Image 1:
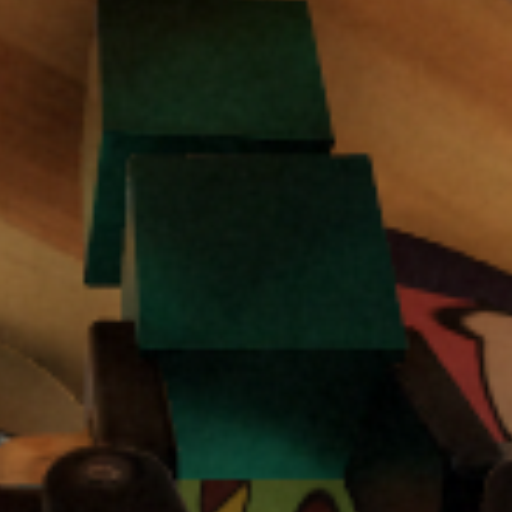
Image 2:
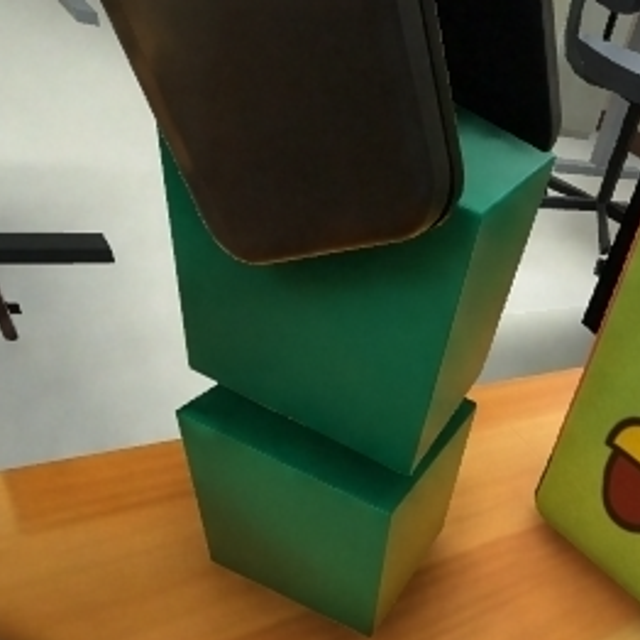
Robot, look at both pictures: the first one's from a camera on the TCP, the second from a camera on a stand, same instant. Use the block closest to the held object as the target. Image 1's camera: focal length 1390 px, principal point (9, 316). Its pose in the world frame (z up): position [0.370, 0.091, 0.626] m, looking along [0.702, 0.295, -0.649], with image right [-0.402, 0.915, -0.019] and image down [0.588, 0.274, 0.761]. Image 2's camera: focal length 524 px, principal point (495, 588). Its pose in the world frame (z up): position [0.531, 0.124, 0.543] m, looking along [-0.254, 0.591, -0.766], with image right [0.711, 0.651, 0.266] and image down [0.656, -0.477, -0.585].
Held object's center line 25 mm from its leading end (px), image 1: (255, 389)
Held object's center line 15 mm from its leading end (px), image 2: (372, 259)
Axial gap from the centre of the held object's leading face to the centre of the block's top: 2.7 mm
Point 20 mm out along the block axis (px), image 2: (353, 248)
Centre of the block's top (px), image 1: (202, 218)

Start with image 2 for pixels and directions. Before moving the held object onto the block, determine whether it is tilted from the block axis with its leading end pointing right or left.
Left

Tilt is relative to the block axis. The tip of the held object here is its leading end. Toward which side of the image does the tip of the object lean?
Left

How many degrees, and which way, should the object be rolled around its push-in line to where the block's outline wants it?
3° clockwise.

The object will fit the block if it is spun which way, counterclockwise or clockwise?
clockwise
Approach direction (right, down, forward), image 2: [-0.27, 0.59, 0.77]
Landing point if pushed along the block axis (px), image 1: (235, 215)

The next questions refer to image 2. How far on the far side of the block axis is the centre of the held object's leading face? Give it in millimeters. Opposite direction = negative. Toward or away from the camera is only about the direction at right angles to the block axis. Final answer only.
4.2

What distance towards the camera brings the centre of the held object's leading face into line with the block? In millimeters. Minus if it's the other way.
4.2
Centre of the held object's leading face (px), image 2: (355, 372)
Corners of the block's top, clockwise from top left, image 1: (100, 130), (337, 140), (292, 296), (82, 288)

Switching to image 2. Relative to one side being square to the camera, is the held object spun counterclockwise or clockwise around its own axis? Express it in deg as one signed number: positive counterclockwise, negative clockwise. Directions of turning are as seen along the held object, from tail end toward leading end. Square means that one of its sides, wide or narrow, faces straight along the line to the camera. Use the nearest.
-22
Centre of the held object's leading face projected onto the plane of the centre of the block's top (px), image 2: (354, 388)
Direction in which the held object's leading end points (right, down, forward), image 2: [-0.33, 0.56, 0.76]
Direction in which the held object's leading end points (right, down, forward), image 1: [0.01, -0.80, 0.60]
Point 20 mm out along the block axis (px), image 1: (214, 335)
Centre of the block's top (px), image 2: (345, 405)
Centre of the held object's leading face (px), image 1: (237, 229)
